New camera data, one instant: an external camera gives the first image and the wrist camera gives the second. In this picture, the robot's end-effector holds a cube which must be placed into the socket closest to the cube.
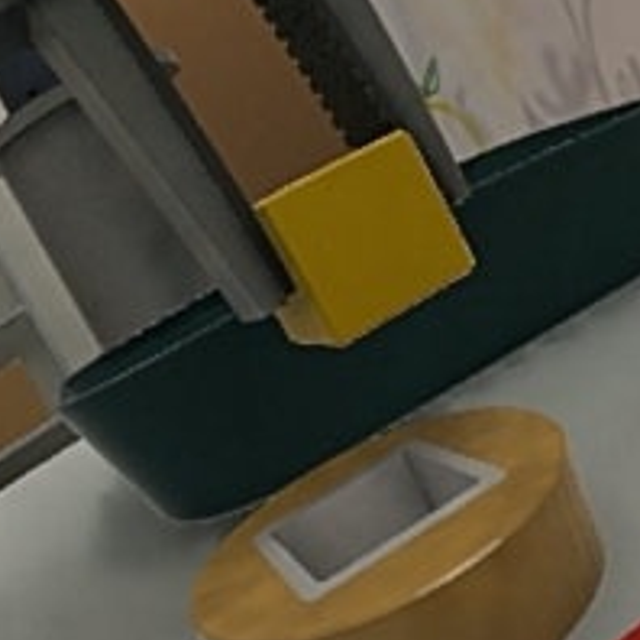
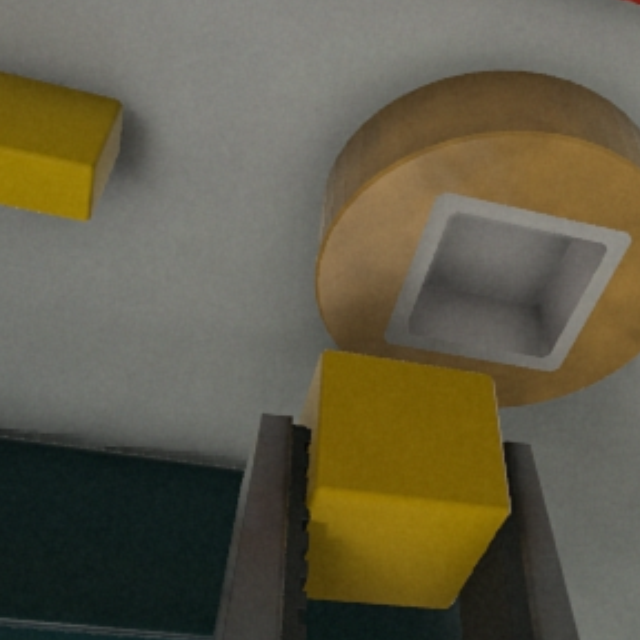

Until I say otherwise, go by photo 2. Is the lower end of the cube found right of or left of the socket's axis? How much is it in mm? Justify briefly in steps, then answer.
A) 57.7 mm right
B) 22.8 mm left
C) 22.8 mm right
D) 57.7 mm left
Leading end at (387, 414), socket at (503, 290)
Gap along the axis ≈ 28.3 mm
Pushed straight in, it lands at (387, 300)
Its miss has a component of 116.1 px left
Scale that way ≈ 5.1 px/mm
Offset = 116.1 / 5.1 = 22.8 mm
=> B

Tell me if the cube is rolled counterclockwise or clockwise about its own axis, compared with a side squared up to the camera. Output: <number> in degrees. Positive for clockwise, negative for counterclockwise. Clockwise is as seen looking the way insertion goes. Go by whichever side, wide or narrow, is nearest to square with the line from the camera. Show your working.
Across its leading end, its midline runs from (303, 402) to (466, 425)
Square to the camera, that would run from (301, 417) to (471, 411)
So it's rolled about 16° clockwise
=> +16

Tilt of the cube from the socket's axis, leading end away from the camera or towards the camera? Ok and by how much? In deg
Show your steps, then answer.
If it were straight, the cube would be seen about 51° from end-on
It's seen about 52° from end-on
Its rear end leans 52 - 51 = 1° away from the camera, so its leading end points towards the camera
=> towards, 1°

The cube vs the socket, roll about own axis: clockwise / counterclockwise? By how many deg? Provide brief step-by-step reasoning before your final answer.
Across its leading end, its midline runs from (303, 402) to (466, 425)
Matched to the socket, that would run from (303, 403) to (467, 425)
So it's rolled about 0°
=> 0°
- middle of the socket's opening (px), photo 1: (367, 508)
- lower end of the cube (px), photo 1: (380, 307)
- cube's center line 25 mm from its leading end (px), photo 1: (314, 186)
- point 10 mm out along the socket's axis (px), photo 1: (342, 460)
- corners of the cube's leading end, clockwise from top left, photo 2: (322, 343), (495, 371), (441, 474), (286, 455)
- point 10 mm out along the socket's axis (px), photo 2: (508, 326)
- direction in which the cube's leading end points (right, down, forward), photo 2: [-0.09, -0.66, 0.74]
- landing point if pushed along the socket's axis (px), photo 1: (444, 441)
